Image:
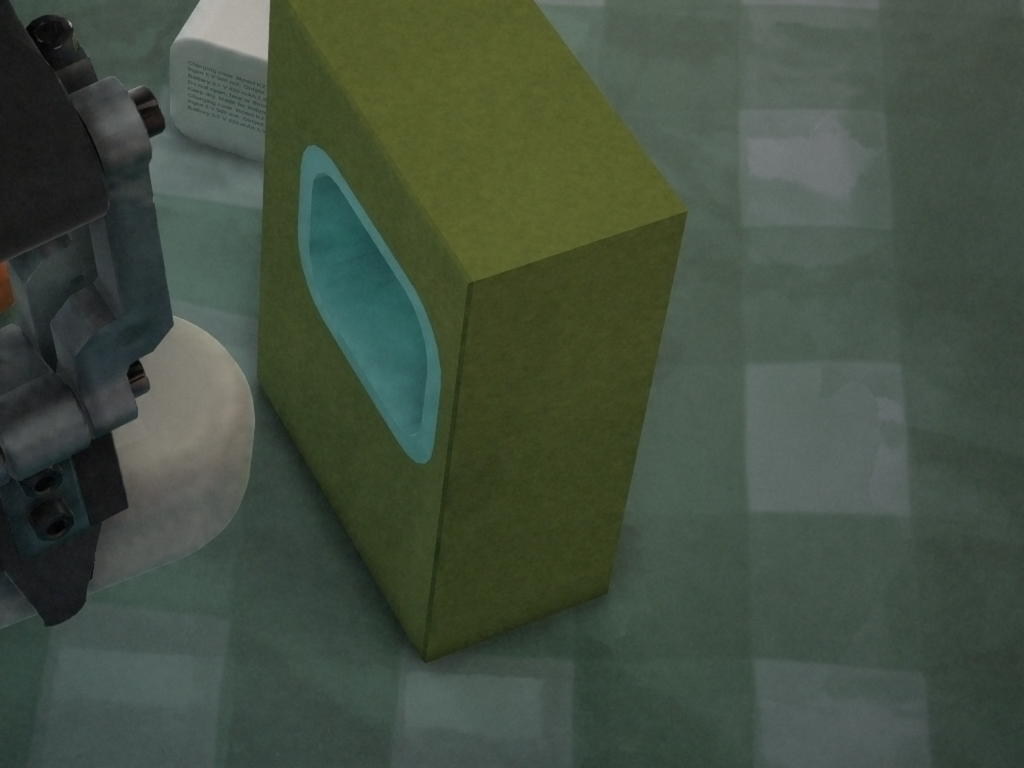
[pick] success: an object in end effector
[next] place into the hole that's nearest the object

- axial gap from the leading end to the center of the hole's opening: 3.33 cm

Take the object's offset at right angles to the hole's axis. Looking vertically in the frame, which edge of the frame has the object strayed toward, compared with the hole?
The bottom edge
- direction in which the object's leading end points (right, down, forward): [0.84, -0.32, 0.43]

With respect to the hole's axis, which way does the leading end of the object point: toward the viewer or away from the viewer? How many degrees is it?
away, 5°

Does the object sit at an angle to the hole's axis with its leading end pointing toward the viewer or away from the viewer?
away
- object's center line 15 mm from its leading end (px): (147, 430)
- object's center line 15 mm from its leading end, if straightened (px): (144, 429)

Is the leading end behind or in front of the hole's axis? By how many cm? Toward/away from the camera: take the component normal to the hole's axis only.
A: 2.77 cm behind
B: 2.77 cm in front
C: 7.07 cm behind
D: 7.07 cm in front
B
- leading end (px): (237, 397)
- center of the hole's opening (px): (366, 304)

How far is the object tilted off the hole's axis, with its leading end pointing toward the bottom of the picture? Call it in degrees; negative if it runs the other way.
-1

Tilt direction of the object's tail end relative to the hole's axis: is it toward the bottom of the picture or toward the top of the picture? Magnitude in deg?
down, 1°
